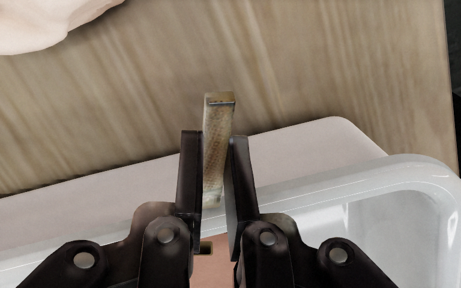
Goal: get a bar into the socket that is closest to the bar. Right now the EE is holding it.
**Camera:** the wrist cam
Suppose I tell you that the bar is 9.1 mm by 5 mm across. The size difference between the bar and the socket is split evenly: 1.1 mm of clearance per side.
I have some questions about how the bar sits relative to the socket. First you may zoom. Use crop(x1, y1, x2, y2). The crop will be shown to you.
crop(120, 118, 290, 288)
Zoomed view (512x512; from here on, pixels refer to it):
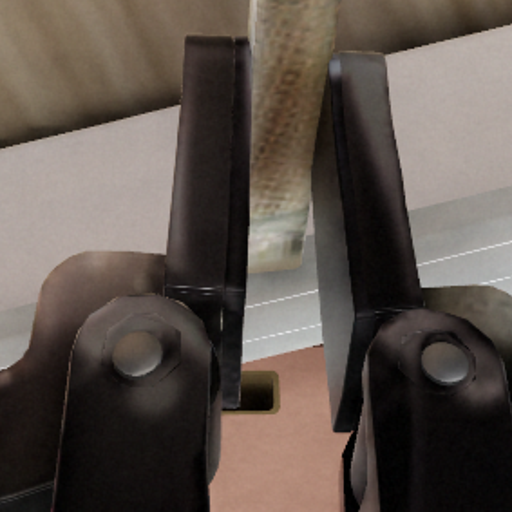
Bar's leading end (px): (266, 257)
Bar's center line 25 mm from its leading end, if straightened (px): (279, 150)
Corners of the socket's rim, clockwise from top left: (210, 374), (273, 373), (274, 410), (210, 411)
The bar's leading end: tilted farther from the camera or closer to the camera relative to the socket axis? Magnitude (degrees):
1° closer
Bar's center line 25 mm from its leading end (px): (278, 147)
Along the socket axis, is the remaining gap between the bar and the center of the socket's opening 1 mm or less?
No
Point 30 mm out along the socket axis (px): (250, 310)
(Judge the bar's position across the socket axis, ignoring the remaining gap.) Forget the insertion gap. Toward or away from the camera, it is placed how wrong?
Too much toward the camera
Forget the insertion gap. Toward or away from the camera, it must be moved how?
Away from the camera
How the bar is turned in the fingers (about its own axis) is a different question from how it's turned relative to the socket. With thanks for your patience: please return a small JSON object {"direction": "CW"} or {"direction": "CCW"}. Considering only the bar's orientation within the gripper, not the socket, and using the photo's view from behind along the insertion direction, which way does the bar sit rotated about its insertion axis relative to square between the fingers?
{"direction": "CCW"}
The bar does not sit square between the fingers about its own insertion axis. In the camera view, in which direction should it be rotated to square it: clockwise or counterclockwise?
Clockwise
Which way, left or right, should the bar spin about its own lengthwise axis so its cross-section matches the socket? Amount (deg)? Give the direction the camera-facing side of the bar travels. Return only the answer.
7° left
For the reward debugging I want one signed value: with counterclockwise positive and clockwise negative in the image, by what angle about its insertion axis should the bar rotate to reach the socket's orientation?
-7°
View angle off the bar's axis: 33°
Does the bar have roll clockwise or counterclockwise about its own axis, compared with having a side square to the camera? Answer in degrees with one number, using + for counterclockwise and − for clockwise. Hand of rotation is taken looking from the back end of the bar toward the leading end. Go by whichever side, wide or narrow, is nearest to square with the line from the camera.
14
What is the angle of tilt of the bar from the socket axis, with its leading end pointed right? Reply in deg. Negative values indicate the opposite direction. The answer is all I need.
0
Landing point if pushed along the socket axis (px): (245, 440)
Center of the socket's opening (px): (242, 392)
